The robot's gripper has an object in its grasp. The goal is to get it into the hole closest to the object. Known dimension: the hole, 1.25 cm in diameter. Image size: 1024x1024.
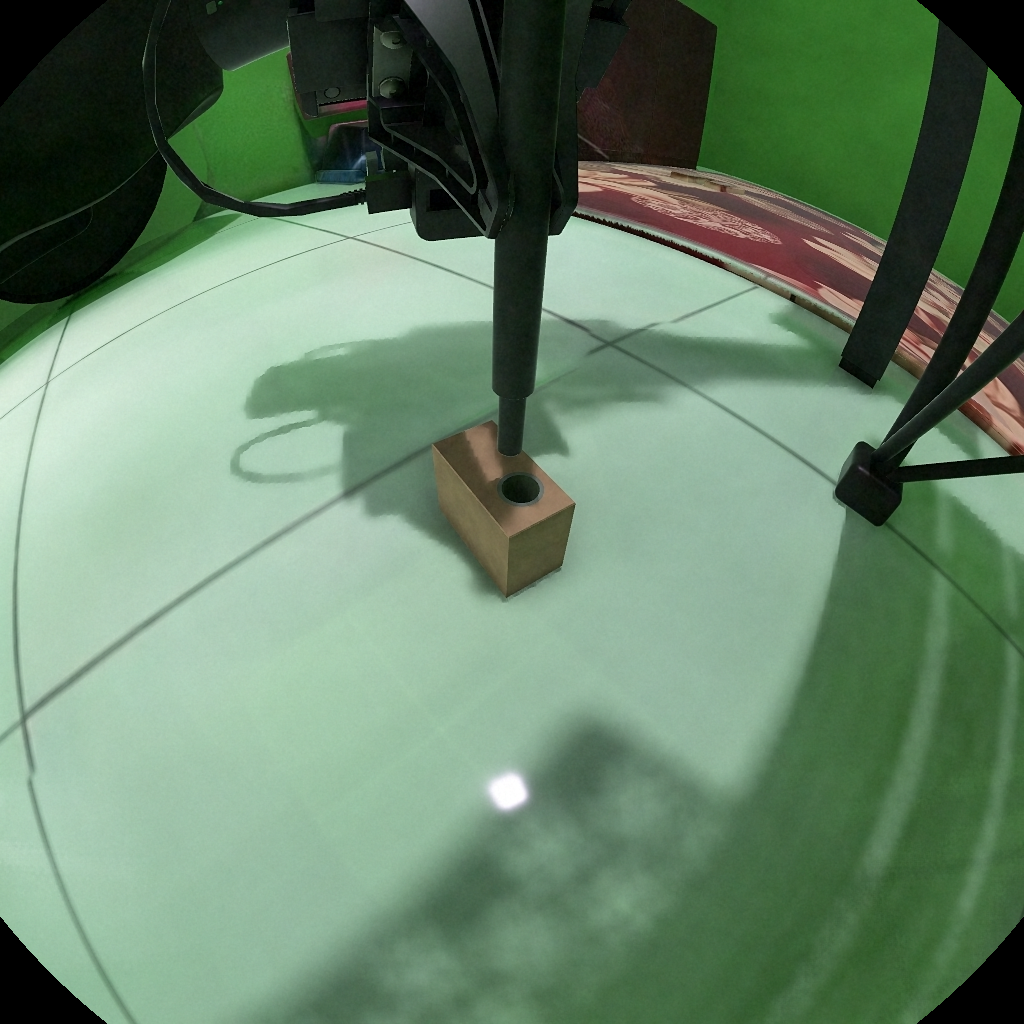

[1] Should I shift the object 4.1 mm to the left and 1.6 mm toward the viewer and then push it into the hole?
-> No. That move goes the wrong way. Shift the object 4.1 mm to the right and 1.6 mm toward the viewer. Then slide it straight in.
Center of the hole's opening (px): [520, 488]
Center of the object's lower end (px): [509, 449]
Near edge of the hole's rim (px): [520, 503]
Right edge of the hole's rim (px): [539, 489]
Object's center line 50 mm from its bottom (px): [518, 296]
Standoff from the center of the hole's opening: 15.6 mm
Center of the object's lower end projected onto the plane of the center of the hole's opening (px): [508, 484]
